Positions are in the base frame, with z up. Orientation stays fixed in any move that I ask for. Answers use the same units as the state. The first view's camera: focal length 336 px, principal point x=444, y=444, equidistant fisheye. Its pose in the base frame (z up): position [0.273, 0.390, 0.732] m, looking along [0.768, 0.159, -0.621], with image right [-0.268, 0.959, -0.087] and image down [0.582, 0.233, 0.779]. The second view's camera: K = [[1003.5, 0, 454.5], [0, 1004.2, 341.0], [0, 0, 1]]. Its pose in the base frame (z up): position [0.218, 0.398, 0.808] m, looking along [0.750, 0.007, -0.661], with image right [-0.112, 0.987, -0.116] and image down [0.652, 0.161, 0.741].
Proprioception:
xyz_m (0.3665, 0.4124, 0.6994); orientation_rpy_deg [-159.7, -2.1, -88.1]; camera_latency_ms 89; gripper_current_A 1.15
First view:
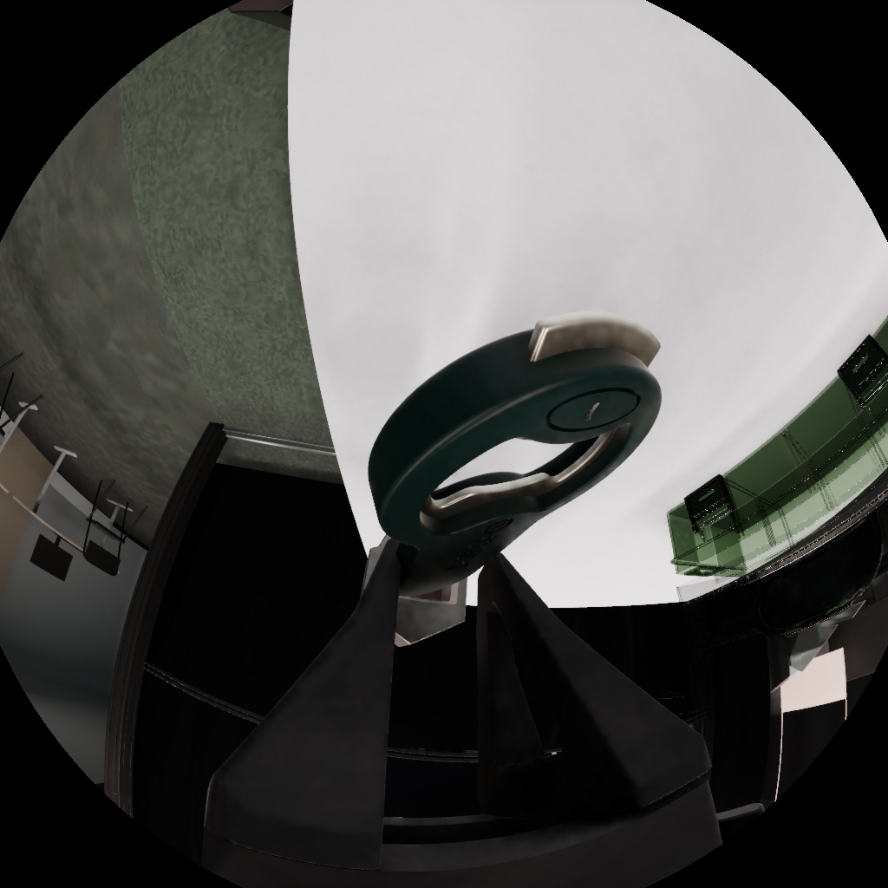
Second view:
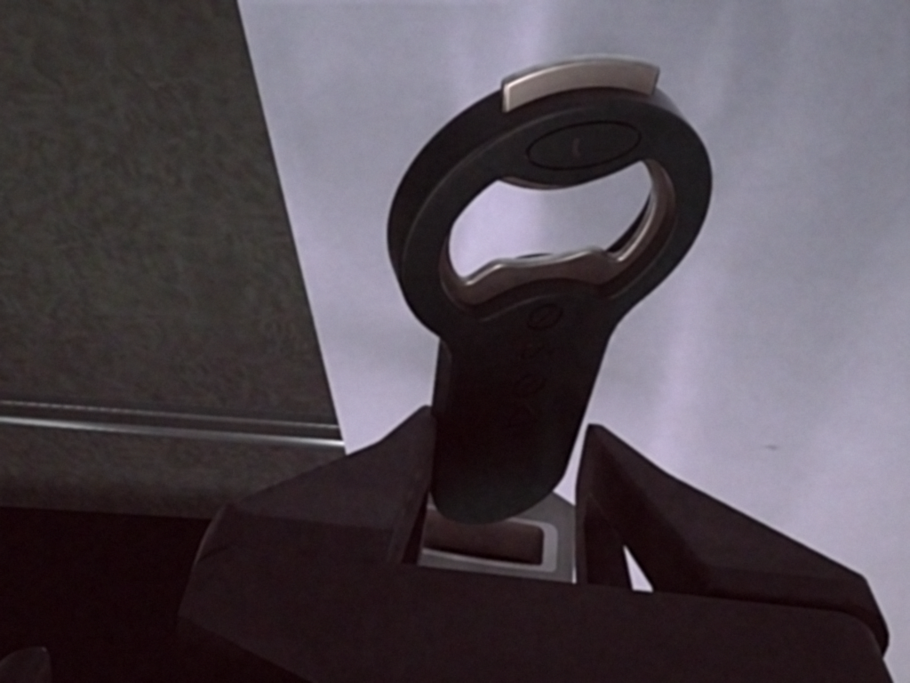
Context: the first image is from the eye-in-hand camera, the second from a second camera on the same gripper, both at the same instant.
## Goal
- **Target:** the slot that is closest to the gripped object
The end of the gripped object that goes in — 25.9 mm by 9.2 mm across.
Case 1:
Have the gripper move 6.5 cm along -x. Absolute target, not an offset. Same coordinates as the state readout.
(0.3015, 0.4124, 0.6994)
